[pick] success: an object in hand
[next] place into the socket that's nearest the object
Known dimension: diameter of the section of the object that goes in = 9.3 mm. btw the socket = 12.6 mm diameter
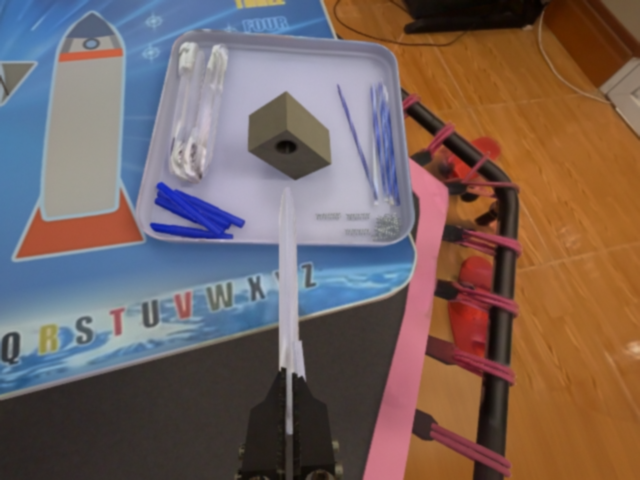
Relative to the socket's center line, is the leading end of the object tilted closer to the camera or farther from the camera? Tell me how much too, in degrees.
closer, 1°
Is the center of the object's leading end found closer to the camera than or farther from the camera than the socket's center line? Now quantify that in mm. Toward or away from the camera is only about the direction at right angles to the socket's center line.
closer, 1.5 mm
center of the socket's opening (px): (286, 147)
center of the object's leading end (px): (287, 188)
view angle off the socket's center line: 53°
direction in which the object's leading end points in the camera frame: [-0.04, -0.94, 0.34]
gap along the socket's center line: 31.0 mm
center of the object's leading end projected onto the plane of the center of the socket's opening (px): (286, 145)
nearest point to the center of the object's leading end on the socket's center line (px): (287, 189)
